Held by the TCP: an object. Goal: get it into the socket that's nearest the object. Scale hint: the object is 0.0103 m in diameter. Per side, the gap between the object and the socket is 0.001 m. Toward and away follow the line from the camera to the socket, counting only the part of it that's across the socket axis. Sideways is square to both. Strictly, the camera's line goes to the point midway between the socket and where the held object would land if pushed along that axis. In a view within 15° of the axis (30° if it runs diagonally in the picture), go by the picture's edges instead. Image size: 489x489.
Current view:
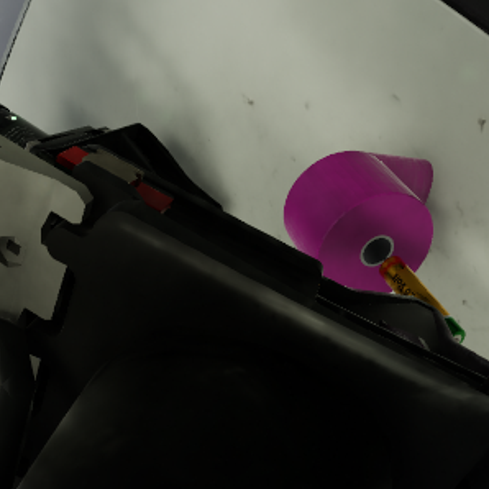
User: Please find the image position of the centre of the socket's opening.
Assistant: (377, 251)

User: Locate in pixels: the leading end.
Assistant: (389, 265)

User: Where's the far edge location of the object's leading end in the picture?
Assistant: (395, 272)

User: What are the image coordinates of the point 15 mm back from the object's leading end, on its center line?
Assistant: (410, 290)

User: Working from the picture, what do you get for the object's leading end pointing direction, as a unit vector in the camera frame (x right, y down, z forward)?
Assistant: [-0.50, -0.58, 0.64]

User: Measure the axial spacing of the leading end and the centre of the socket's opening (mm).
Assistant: 10.2 mm

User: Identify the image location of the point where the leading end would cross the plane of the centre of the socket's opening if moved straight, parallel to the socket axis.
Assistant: (377, 250)

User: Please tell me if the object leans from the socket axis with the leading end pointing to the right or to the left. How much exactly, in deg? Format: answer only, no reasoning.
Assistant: left, 1°

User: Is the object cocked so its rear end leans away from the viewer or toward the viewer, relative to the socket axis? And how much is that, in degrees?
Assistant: away, 4°
